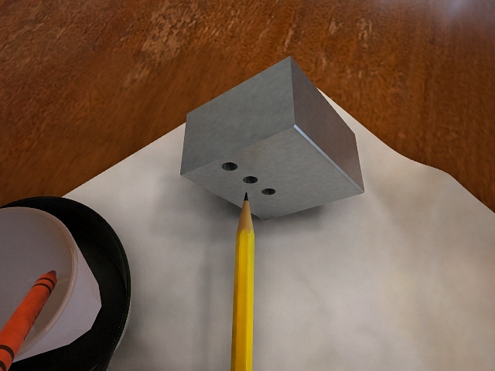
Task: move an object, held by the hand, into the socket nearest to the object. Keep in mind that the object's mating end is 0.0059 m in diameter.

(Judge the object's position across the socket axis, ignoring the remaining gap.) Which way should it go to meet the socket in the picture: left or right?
Right

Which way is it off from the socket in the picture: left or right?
Left

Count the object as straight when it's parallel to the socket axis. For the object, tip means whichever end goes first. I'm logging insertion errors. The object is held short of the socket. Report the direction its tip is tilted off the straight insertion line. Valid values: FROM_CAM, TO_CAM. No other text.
TO_CAM
